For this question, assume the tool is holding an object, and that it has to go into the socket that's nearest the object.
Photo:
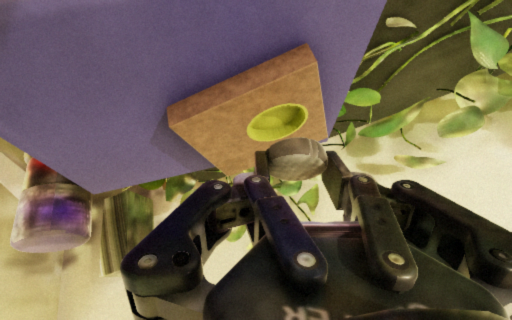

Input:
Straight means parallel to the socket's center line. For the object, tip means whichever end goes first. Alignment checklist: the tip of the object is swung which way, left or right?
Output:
right

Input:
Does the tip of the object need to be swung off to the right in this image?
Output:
No.

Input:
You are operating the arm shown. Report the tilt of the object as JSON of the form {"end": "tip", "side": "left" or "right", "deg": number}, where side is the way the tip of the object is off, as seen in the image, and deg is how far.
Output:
{"end": "tip", "side": "right", "deg": 12.3}

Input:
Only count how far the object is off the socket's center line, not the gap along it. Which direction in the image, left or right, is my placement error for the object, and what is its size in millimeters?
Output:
Right, 4 mm

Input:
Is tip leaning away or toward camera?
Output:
away

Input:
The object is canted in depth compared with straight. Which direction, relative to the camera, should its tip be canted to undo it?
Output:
Toward the camera

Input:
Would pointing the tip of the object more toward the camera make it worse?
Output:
No

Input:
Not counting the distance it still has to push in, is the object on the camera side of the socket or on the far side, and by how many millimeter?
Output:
On the camera side, 3 mm.

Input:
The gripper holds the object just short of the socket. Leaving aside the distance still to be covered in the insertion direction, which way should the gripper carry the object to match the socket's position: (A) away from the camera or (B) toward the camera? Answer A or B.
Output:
A
